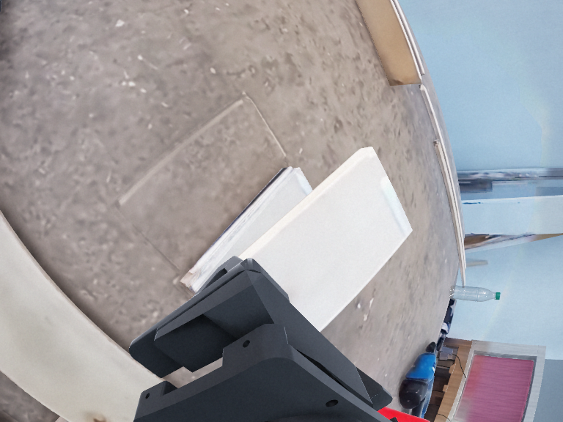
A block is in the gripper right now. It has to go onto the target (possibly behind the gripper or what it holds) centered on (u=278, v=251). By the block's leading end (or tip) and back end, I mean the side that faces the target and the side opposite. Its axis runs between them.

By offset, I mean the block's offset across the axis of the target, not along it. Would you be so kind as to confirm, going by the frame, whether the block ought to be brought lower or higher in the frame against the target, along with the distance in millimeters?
Higher, 4.0 mm
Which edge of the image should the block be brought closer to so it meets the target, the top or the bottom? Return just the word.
top
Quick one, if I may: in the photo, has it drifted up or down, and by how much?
Down, 4.0 mm
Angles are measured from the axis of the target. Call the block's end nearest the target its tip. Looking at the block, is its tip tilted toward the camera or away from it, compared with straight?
away
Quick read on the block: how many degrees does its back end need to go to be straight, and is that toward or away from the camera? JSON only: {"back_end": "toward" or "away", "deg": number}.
{"back_end": "away", "deg": 21}
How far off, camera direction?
22.4 mm too close to the camera.
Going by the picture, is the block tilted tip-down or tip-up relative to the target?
tip-up
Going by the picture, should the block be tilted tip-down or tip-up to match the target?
tip-down
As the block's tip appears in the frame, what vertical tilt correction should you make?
Tip tilted down
